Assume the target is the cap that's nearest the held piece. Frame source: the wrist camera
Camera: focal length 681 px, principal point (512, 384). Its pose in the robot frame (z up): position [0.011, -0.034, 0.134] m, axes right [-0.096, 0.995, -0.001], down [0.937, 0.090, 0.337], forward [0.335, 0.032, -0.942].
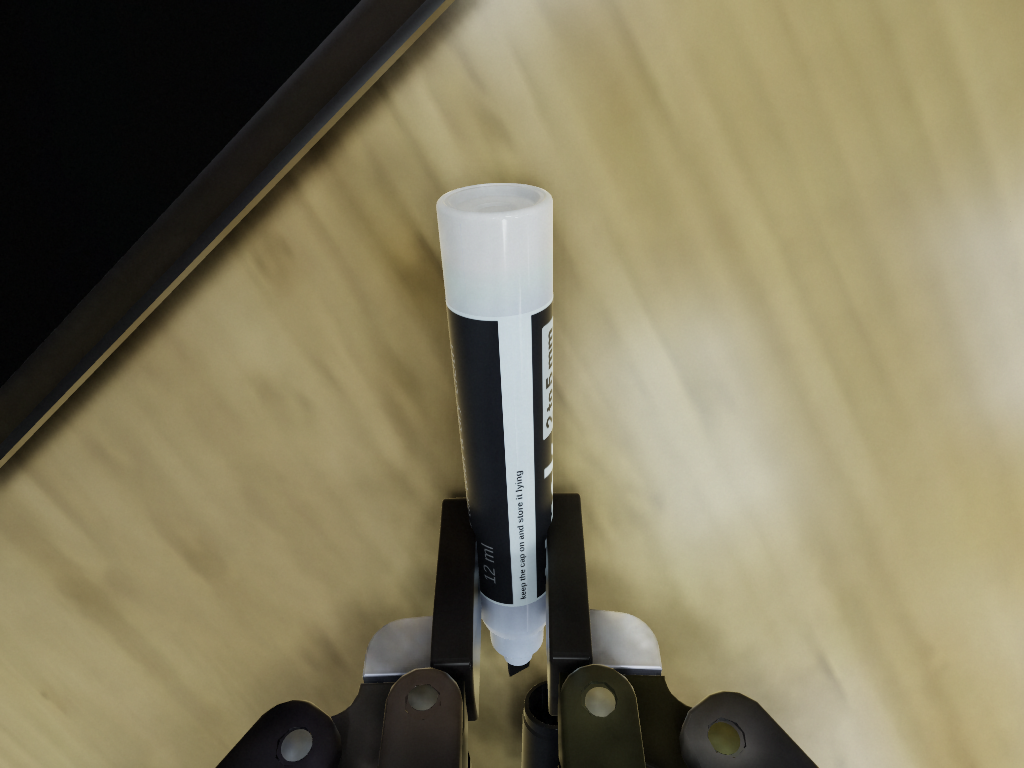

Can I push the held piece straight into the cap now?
No. Tilt the held piece's back end 11° away from the camera, pivoting on its leading end. Shift the held piece 9.3 mm right and 4.9 mm toward the camera. Then slide it straight in.
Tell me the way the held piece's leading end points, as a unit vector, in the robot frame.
[0.97, 0.13, -0.20]
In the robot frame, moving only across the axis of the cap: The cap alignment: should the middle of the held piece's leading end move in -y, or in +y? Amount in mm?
+y, 9.2 mm
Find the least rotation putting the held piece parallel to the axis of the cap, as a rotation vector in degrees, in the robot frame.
[2, -11, 1]
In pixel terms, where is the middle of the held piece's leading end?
(515, 672)
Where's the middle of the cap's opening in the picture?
(556, 702)
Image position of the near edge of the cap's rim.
(558, 725)
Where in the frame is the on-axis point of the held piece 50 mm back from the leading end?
(506, 513)
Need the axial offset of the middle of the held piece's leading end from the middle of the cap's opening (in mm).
4.7 mm
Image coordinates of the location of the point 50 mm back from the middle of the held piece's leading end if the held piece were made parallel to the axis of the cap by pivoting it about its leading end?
(503, 485)
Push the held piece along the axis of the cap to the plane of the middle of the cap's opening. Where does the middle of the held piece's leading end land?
(516, 688)
